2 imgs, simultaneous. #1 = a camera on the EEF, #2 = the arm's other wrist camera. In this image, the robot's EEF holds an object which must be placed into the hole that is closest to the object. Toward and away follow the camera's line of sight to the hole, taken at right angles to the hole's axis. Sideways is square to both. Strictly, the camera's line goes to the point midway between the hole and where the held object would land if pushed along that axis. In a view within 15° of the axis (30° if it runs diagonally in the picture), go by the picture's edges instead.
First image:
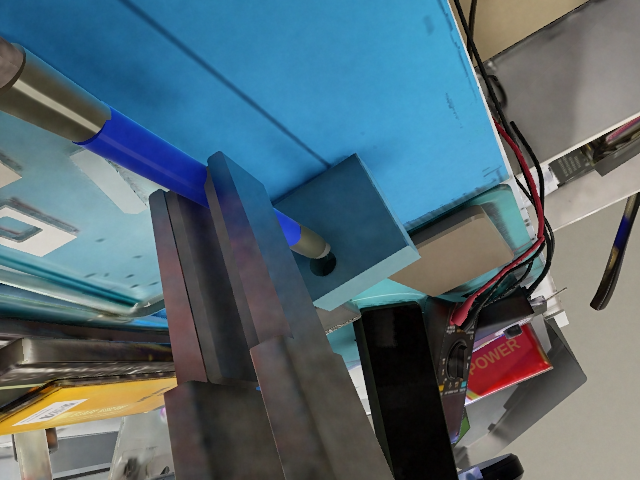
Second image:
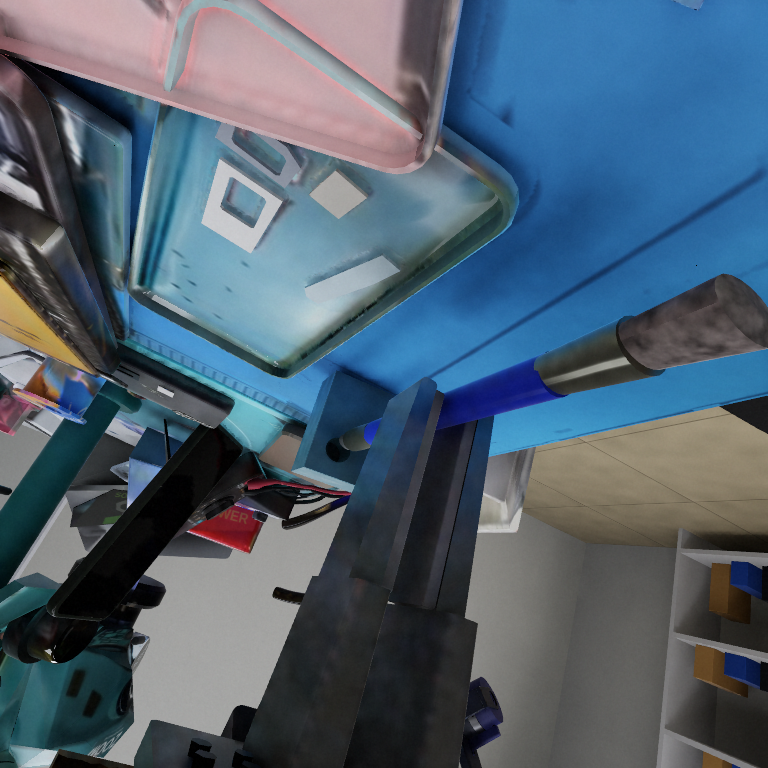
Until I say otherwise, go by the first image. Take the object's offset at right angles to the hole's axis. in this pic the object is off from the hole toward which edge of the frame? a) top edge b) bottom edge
a

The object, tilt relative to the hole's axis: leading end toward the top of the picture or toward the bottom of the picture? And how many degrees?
up, 1°

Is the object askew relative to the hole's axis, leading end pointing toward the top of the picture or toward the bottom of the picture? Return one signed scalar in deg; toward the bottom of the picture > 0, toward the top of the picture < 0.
-1

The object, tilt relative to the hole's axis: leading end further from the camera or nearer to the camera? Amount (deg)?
further, 1°

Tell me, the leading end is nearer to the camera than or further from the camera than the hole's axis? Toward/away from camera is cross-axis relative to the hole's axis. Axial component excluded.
further

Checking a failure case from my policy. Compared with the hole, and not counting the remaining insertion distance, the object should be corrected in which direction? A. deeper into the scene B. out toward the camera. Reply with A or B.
B

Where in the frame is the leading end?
[320, 250]

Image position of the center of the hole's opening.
[322, 263]

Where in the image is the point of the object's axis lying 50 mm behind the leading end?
[256, 214]

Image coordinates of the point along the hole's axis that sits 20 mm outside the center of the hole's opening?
[300, 251]

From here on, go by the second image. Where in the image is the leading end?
[348, 442]

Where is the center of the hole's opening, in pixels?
[338, 449]

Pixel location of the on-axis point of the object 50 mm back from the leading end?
[403, 424]

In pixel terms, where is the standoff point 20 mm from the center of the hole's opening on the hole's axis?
[356, 443]

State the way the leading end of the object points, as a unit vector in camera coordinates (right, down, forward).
[-0.41, 0.22, 0.88]

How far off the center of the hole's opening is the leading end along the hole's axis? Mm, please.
3.2 mm

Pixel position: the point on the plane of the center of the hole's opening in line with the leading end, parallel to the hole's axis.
[345, 443]

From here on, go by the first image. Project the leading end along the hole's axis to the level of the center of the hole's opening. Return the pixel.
[323, 252]
